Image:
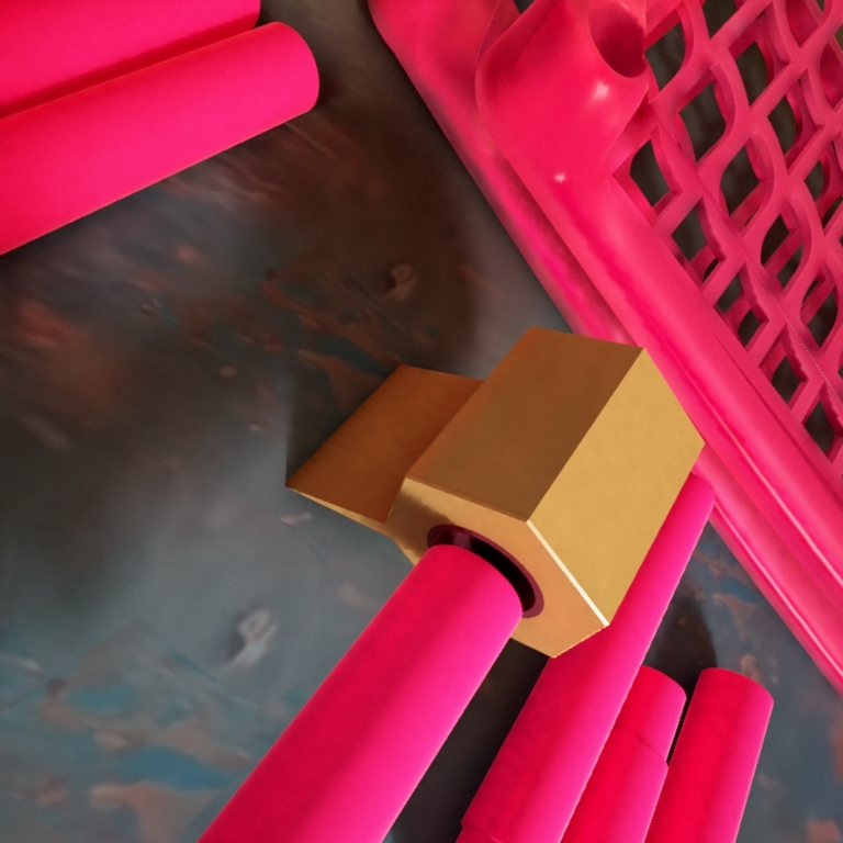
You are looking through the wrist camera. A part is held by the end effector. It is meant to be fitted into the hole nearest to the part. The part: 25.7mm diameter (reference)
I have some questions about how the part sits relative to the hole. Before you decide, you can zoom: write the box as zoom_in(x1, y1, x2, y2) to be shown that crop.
zoom_in(210, 383, 670, 843)
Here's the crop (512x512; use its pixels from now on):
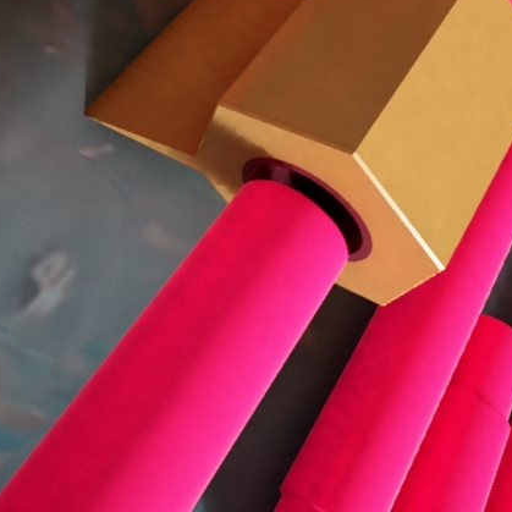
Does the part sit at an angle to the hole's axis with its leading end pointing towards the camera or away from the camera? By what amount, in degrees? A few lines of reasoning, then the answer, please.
If it were straight, the part would be seen about 66° from end-on
It's seen about 62° from end-on
Its back end leans 66 - 62 = 4° towards the camera, so its leading end points away from the camera
Answer: away, 4 degrees
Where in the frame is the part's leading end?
(292,225)
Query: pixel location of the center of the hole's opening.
(304,210)
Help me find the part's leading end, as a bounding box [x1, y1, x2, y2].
[240, 178, 349, 270]
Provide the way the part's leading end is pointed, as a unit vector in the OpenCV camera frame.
[0.56, -0.59, 0.58]
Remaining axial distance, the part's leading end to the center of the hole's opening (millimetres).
4.5 mm
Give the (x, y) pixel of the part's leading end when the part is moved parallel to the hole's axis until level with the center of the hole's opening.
(303,208)
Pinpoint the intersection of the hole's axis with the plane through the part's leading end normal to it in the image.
(293,227)
